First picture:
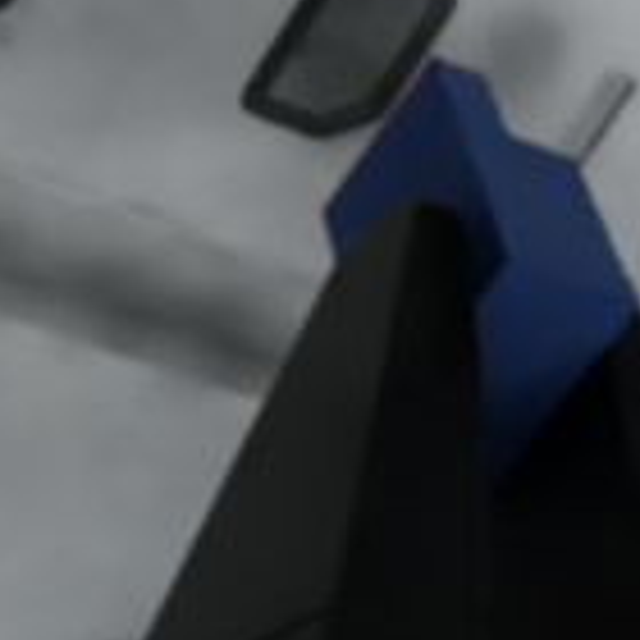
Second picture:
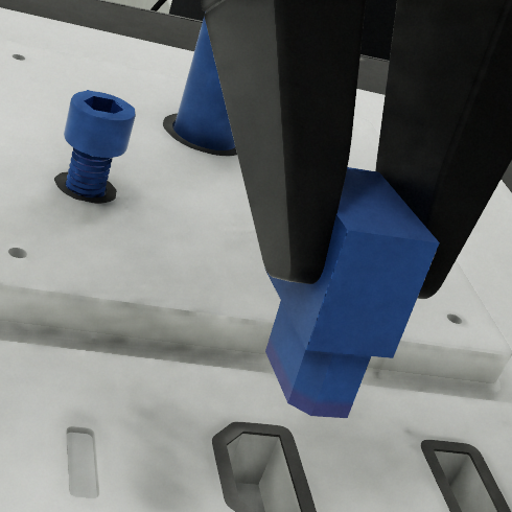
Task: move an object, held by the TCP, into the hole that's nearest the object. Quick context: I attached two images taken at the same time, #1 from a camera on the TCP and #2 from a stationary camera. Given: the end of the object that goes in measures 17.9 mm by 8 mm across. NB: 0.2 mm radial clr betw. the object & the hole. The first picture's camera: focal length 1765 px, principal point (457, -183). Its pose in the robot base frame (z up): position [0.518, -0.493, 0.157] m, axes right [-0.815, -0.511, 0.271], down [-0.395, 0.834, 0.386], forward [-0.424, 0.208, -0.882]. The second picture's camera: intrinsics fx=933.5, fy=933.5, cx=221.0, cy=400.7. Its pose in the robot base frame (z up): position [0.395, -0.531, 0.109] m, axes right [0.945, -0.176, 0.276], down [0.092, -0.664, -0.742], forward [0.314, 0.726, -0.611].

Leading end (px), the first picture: (414, 147)
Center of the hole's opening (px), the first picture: (358, 36)
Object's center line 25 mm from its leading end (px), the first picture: (487, 364)
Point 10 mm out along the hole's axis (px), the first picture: (383, 91)
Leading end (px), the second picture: (302, 379)
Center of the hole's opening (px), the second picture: (262, 474)
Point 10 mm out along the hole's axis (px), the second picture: (283, 426)
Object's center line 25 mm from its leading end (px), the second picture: (358, 215)
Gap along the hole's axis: 19.3 mm
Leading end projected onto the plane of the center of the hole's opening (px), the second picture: (260, 474)
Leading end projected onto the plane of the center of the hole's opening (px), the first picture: (363, 35)
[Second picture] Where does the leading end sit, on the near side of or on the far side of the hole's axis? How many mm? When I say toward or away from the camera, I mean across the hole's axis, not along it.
Near side, 0.4 mm
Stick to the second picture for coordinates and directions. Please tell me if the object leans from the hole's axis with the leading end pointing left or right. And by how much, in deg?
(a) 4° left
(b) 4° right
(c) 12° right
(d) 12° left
b
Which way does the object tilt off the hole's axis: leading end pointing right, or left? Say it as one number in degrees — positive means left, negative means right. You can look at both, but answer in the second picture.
-4
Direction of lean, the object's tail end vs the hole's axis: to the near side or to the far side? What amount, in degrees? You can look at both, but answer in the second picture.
Far side, 4°
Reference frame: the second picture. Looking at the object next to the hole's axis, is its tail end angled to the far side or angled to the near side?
Far side
